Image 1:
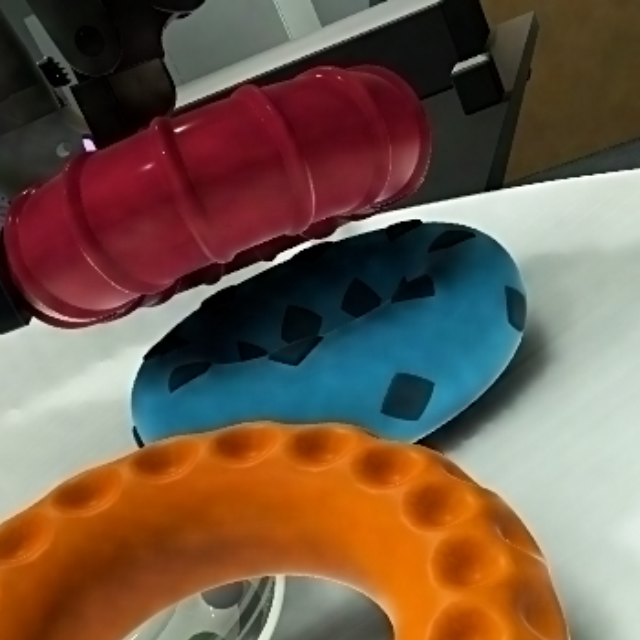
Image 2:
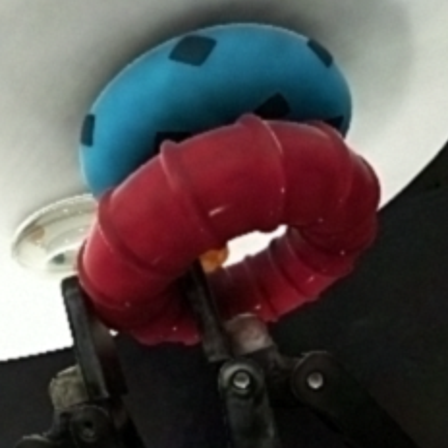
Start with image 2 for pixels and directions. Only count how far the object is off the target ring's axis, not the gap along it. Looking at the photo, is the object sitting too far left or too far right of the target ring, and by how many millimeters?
Too far left, 8.3 mm

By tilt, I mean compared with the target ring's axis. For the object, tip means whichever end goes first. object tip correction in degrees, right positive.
4

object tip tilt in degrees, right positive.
-4

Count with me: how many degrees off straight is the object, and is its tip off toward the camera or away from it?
15 degrees, away from the camera.

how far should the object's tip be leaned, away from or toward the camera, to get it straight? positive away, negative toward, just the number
-15°

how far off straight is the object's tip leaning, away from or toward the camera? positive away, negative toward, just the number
+15°
